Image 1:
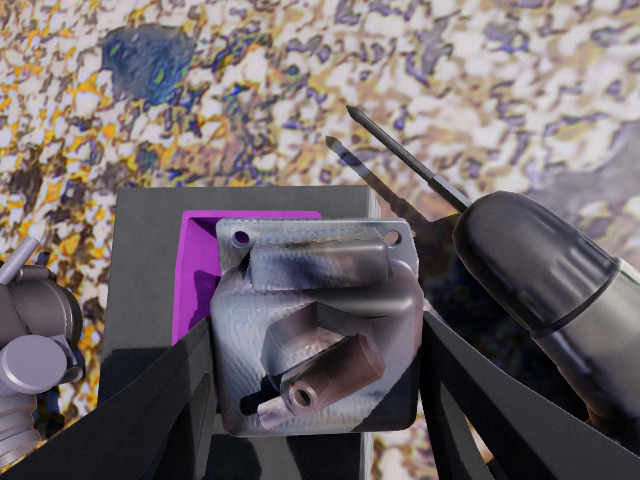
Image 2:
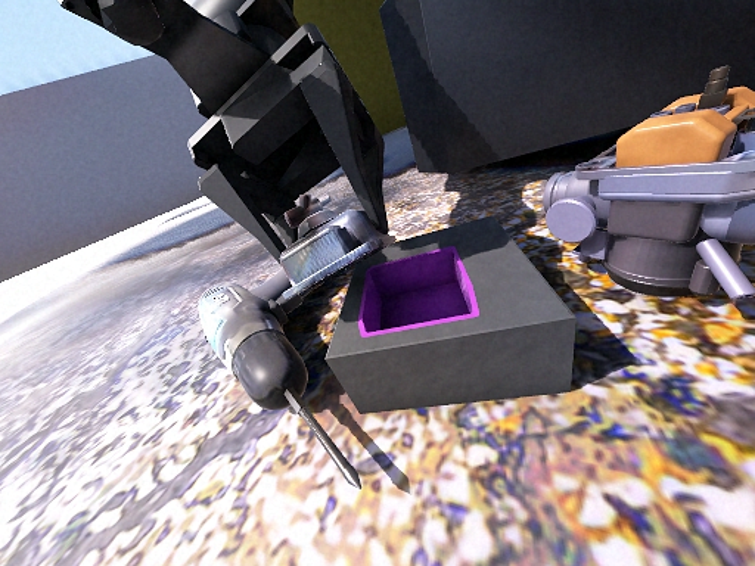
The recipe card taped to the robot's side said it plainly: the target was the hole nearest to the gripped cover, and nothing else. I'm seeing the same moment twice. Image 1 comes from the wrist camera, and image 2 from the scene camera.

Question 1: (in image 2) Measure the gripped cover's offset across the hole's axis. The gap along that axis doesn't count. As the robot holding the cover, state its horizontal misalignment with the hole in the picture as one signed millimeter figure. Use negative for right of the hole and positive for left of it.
+31.7 mm
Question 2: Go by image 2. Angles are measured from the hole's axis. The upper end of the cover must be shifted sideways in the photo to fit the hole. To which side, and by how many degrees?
Right, 8°
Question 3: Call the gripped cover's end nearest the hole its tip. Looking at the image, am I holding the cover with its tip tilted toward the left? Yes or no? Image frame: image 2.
No
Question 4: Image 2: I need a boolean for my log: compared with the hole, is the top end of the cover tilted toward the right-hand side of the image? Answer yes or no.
no
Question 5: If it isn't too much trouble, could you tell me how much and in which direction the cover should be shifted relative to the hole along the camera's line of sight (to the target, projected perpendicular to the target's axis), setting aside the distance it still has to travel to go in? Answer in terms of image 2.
10.4 mm toward the camera
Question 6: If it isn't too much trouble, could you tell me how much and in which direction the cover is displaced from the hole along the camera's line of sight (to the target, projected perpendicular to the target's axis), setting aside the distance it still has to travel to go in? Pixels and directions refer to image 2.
10.4 mm away from the camera
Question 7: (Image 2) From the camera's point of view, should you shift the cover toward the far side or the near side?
The near side
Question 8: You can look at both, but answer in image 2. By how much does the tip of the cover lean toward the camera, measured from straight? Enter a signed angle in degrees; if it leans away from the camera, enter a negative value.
25°
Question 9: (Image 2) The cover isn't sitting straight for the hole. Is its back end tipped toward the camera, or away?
Away
